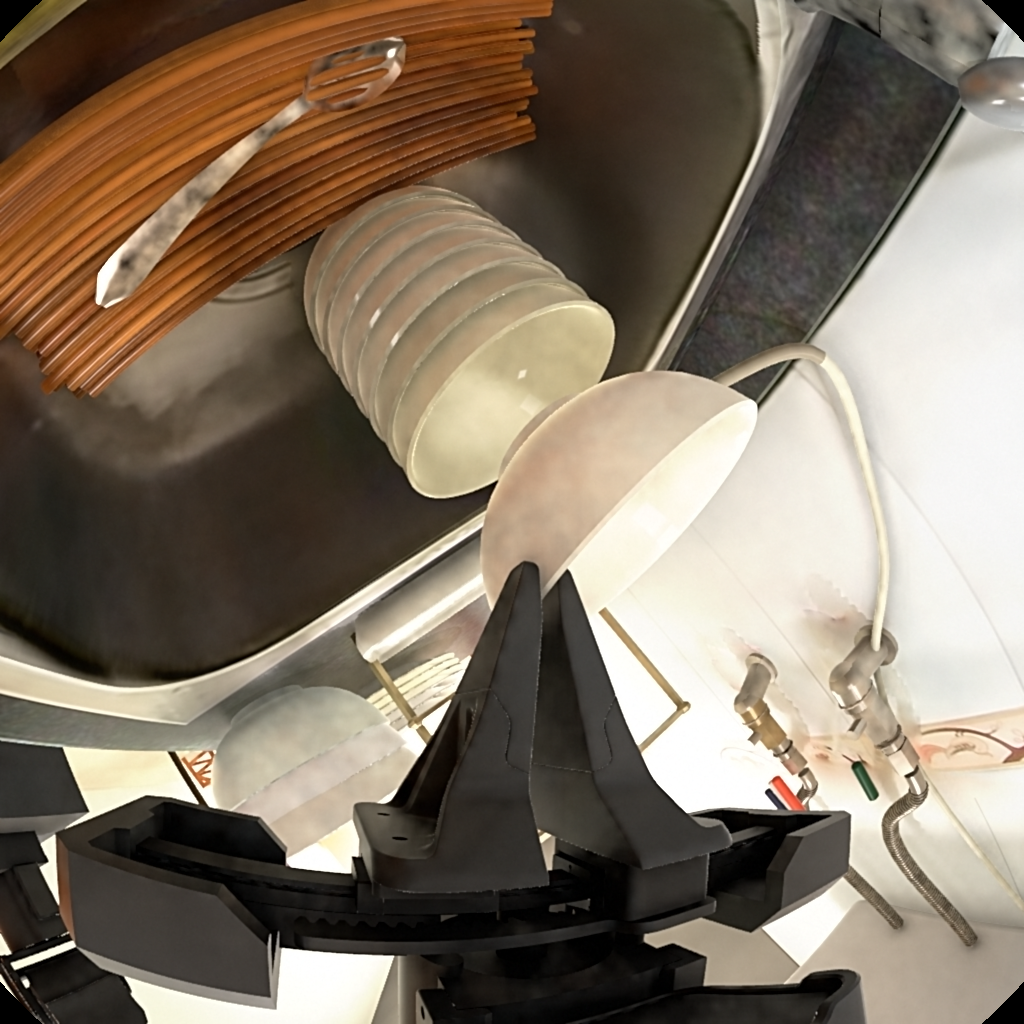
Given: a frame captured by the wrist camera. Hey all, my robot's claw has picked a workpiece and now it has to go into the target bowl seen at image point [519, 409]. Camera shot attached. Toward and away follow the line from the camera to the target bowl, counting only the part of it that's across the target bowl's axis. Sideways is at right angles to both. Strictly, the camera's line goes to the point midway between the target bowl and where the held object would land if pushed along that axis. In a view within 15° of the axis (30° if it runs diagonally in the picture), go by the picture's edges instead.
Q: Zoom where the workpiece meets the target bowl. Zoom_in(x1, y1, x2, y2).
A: zoom_in(300, 60, 870, 630)
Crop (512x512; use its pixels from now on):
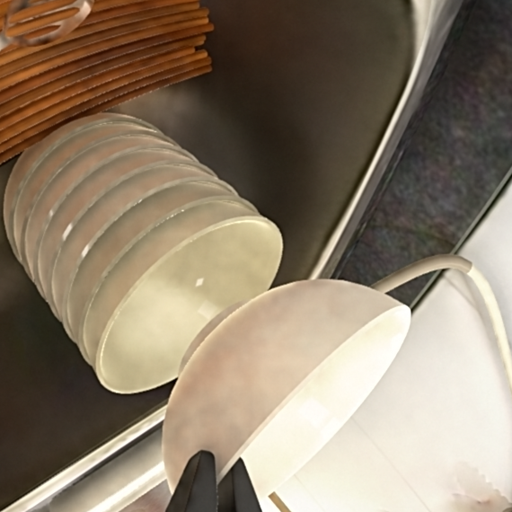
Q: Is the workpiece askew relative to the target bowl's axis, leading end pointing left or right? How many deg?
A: Left, 4°
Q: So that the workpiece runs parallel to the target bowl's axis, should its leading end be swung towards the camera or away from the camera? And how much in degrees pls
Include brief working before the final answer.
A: If it were straight, the workpiece would be seen about 71° from end-on
It's seen about 65° from end-on
Its rear end leans 71 - 65 = 6° towards the camera, so its leading end points away from the camera
Final answer: Towards, 6°
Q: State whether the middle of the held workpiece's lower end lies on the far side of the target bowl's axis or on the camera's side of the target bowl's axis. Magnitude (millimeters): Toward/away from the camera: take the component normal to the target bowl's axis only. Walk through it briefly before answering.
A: Leading end at (224, 347), target bowl at (197, 314)
Gap along the axis ≈ 30.7 mm
Pushed straight in, it lands at (179, 299)
Its miss has a component of 22.5 px towards the camera
Scale that way ≈ 0.95 px/mm
Offset = 22.5 / 0.95 = 23.7 mm
Final answer: Camera's side, 23.7 mm
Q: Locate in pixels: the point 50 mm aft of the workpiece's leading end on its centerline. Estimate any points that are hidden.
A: (310, 430)
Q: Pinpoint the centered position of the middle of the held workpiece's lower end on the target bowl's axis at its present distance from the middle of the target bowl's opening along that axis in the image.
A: (237, 357)
